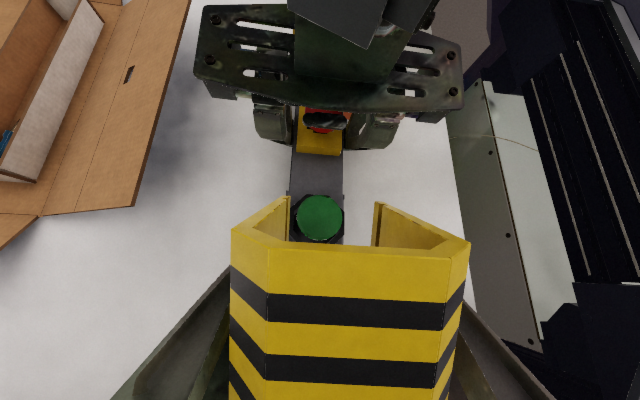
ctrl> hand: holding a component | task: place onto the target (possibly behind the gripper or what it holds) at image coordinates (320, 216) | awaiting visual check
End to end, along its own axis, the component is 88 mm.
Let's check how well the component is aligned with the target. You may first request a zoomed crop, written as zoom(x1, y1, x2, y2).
zoom(130, 20, 510, 400)
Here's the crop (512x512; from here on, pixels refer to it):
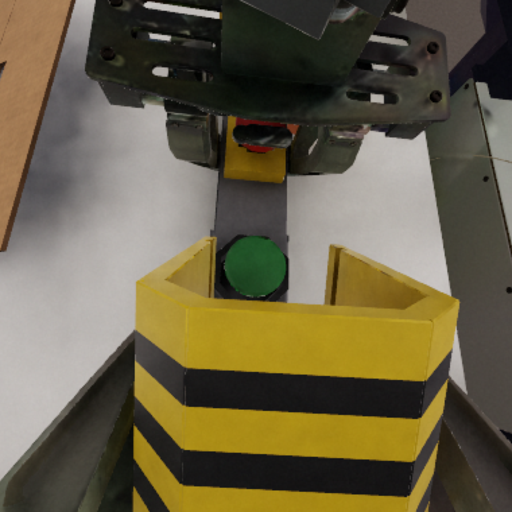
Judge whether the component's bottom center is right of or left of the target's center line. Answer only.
right
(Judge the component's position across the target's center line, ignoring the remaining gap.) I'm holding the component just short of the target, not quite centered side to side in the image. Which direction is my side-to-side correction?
Leftward.
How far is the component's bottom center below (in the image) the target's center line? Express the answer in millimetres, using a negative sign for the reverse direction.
18.0
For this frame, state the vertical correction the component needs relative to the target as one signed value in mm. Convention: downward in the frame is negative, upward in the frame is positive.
+18.0 mm
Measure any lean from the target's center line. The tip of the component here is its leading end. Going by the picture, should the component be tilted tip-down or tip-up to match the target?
tip-down
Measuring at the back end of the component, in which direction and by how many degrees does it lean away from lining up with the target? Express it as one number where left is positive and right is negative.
+6°
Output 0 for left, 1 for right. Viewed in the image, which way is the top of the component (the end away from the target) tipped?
0
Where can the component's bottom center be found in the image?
(269, 296)
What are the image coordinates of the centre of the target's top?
(256, 264)
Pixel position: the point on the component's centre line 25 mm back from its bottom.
(272, 317)
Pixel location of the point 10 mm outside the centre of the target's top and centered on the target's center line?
(258, 260)
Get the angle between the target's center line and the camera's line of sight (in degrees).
14
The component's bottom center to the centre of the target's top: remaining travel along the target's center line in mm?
Can't tell exactly from nearly end-on: about 15 to 31 mm. A side view would settle it.
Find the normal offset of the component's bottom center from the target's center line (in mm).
18.4
